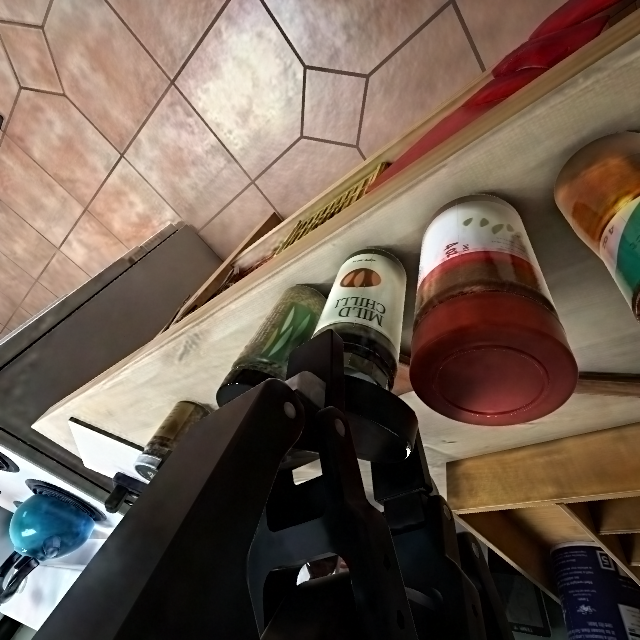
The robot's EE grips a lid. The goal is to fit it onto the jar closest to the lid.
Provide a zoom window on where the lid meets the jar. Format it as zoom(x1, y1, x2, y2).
zoom(280, 230, 560, 510)
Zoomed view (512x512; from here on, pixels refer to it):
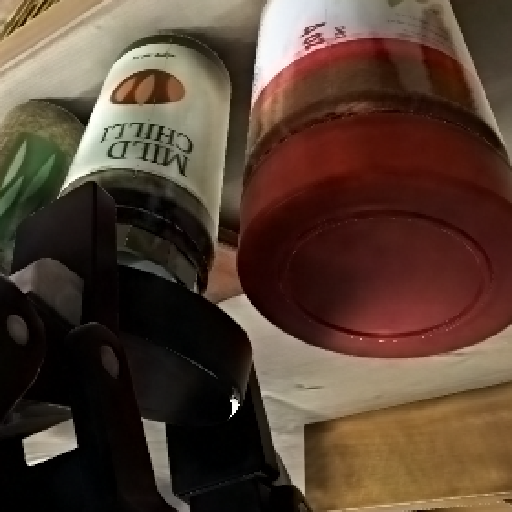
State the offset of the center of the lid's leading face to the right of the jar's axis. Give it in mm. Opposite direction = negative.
6.2
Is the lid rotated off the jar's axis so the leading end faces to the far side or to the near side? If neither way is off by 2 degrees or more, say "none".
near side
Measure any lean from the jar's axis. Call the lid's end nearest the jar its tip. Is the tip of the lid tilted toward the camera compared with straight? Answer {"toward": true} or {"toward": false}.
{"toward": true}
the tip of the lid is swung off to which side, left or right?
right
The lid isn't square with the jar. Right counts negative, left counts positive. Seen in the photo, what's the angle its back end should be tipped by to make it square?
-5°
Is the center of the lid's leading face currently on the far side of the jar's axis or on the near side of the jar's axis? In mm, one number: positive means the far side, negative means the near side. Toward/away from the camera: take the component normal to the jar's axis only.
-22.7
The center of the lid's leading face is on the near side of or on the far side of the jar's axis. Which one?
near side
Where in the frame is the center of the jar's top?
(115, 300)
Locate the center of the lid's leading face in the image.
(136, 324)
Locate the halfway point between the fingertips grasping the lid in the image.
(139, 271)
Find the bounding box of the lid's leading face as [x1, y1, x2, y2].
[31, 258, 253, 379]
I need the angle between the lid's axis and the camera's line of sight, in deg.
66
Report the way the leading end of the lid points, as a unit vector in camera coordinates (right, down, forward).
[0.34, -0.74, 0.57]
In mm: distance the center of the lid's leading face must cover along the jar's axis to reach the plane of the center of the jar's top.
21.8 mm
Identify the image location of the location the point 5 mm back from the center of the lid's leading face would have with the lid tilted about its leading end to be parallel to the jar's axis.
(132, 343)
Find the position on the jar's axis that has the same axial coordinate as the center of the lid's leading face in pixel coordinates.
(96, 371)
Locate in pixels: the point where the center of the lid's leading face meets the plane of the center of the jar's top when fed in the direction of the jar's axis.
(152, 250)
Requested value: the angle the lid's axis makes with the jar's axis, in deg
13
